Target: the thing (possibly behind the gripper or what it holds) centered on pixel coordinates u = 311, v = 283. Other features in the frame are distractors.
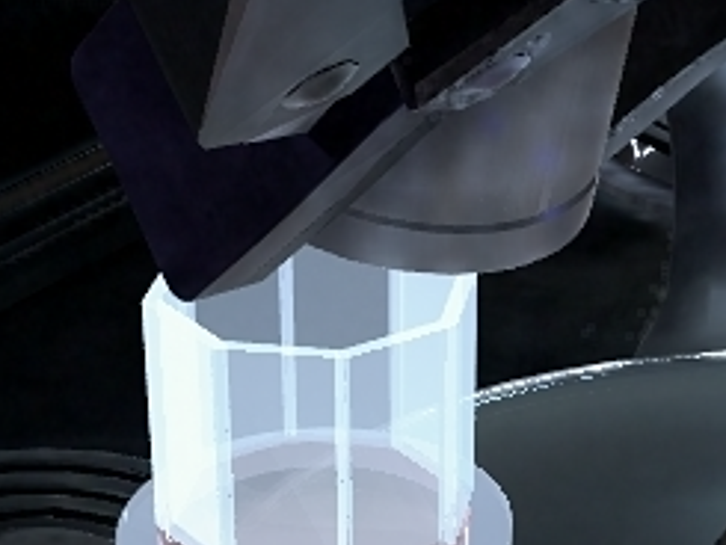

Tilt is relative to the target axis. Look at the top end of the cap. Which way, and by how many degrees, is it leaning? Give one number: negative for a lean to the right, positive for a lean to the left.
-10.2°
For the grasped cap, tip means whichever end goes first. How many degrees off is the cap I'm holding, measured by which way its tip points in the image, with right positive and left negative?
-10.2°
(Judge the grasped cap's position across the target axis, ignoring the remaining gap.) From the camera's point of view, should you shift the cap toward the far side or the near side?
The near side
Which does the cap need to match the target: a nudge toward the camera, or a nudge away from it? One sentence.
It needs a nudge toward the camera.
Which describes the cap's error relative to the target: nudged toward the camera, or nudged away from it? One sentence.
It's nudged away from the camera.
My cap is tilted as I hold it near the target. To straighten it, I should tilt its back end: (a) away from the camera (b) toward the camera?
a
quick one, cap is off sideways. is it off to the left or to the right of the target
to the right
